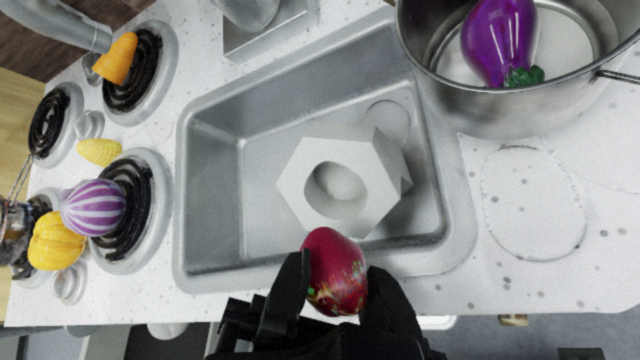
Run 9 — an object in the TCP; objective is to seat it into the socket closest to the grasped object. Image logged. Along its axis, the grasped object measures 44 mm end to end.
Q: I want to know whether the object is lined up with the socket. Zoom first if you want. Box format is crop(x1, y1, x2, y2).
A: crop(200, 120, 440, 360)
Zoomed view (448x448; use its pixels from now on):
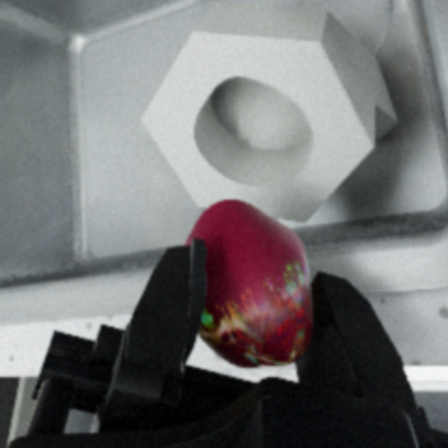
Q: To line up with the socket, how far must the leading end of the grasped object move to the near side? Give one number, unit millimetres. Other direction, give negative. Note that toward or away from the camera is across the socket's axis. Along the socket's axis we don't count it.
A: +24.2
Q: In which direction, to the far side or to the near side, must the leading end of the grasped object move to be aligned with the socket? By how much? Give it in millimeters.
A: 24.2 mm to the near side
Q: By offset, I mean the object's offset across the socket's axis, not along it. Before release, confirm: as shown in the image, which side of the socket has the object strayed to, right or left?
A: Right
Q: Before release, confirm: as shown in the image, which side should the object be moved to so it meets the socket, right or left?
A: Left
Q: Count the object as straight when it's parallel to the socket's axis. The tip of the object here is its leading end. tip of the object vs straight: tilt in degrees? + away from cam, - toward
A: +15°
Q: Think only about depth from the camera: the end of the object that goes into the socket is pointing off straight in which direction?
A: Away from the camera
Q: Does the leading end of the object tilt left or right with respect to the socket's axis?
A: left
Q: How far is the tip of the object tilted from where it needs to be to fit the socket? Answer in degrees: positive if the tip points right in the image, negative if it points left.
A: -12°
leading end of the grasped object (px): (242, 257)
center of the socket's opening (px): (252, 134)
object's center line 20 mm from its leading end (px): (246, 295)
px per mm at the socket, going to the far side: 2.4
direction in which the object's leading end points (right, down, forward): [-0.04, -0.31, 0.95]
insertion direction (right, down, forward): [0.23, -0.47, 0.85]
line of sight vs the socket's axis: 32°
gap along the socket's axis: 34.8 mm
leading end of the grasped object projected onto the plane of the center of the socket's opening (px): (260, 194)
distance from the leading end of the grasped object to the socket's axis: 26.0 mm
